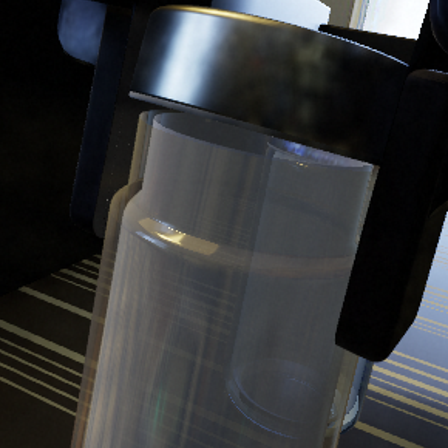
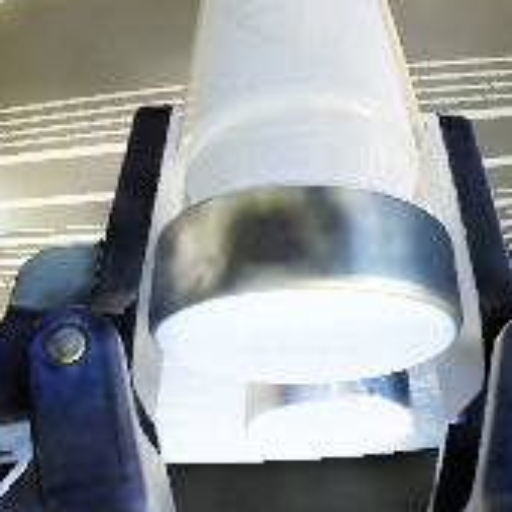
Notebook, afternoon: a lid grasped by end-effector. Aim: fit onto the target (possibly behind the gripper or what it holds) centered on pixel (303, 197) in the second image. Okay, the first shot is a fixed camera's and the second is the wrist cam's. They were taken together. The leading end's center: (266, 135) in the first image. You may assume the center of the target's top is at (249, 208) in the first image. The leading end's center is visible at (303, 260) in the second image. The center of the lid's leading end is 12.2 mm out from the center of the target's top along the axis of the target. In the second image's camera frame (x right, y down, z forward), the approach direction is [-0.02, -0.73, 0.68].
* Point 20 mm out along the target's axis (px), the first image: (273, 85)
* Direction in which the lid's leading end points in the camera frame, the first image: [-0.27, 0.96, 0.02]
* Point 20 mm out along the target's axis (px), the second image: (309, 305)
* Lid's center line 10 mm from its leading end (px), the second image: (305, 323)
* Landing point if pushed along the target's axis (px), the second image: (300, 198)
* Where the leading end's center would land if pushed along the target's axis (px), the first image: (251, 209)
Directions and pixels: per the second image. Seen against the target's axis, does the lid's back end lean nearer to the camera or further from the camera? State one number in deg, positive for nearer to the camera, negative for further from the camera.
-9
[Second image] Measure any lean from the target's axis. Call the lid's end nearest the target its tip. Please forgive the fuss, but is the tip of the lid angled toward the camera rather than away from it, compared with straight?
Yes
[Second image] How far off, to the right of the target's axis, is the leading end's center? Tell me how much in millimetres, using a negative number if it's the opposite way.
-0.5
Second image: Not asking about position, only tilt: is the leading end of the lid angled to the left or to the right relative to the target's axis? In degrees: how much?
Right, 1 deg
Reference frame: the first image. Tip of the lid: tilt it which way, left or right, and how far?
4° to the right
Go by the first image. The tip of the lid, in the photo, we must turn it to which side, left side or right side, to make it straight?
right
